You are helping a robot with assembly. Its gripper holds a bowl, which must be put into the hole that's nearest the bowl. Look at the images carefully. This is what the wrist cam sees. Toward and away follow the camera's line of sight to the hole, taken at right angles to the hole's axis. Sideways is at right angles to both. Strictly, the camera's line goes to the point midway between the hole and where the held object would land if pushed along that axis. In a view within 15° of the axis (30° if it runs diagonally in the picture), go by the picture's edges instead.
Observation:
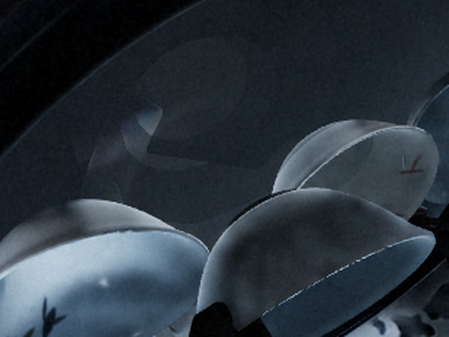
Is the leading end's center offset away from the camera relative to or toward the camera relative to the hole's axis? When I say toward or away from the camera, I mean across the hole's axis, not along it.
away
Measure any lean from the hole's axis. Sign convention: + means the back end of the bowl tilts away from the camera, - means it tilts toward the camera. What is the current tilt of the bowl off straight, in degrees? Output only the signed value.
+2
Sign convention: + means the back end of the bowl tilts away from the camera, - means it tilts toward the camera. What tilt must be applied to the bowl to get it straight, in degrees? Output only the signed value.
-2
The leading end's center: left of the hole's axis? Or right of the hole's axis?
left
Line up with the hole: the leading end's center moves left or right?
right
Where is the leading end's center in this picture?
[265, 222]
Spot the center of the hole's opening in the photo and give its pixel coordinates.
[203, 108]
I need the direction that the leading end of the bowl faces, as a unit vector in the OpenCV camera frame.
[-0.38, -0.82, 0.43]
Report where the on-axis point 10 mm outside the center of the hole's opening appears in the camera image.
[212, 120]
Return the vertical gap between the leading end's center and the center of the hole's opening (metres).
0.0675 m
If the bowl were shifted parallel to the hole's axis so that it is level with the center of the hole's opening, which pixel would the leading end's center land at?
[199, 124]
